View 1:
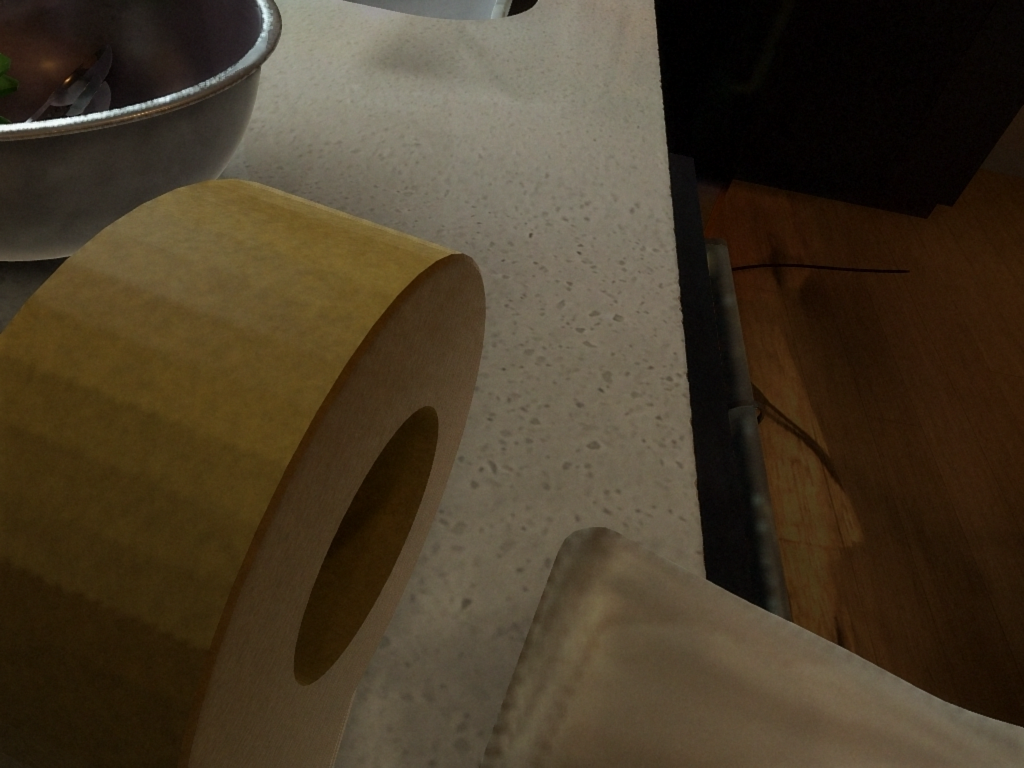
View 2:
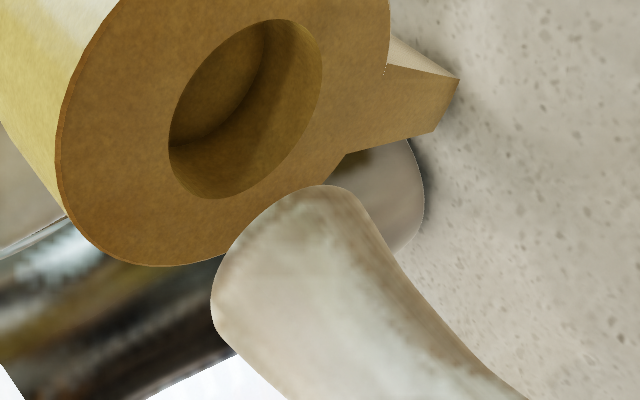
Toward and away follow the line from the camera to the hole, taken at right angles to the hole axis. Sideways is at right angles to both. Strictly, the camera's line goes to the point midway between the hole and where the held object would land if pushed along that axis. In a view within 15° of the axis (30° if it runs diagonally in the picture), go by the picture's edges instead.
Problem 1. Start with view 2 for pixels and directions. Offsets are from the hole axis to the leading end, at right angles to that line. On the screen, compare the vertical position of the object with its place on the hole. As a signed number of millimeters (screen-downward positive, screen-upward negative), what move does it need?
-19.8 mm

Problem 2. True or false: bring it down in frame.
False

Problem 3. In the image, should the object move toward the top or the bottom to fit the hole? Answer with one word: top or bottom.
top
